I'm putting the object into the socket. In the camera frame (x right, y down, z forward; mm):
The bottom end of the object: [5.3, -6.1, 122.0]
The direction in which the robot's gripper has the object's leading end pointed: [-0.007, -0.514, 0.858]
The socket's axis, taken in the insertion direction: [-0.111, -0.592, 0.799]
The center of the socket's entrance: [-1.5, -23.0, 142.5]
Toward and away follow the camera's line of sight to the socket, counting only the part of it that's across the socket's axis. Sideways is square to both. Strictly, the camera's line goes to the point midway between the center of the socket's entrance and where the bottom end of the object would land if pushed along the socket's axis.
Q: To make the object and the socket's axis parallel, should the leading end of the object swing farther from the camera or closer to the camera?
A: Closer
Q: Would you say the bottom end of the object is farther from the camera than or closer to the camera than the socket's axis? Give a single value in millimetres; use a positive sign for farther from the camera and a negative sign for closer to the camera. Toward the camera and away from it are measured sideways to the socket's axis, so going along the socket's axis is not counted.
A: 2
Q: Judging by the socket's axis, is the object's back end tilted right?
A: No
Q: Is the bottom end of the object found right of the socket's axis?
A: Yes
